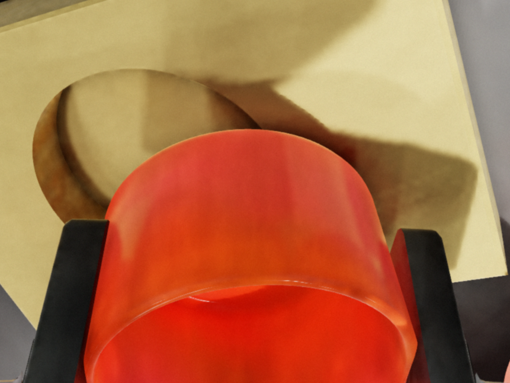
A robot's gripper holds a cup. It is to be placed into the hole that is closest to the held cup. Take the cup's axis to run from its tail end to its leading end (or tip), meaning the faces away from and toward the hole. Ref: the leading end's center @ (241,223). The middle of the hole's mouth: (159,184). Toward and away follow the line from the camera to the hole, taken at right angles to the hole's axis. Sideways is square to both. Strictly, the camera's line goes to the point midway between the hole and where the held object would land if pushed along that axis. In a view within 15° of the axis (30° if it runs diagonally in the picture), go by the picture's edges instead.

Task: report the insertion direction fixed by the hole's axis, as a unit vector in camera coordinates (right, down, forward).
[0.15, -0.58, 0.80]
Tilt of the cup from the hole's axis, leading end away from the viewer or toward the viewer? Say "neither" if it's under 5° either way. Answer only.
neither
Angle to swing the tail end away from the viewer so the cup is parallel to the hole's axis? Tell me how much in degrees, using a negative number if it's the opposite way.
-1
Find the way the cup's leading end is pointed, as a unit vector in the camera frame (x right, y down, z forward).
[-0.10, -0.66, 0.74]
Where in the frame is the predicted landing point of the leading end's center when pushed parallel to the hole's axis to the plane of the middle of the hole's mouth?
(248,201)
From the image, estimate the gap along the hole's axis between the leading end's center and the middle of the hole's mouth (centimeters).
0.66
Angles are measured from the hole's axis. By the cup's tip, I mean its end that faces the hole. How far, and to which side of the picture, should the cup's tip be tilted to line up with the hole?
16° to the right
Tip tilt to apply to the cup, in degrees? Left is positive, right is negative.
-16°
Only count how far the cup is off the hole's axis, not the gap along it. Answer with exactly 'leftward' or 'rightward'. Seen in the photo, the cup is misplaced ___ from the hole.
rightward
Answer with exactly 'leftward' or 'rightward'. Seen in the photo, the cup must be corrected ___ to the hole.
leftward
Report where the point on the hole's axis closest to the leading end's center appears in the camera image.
(149,205)
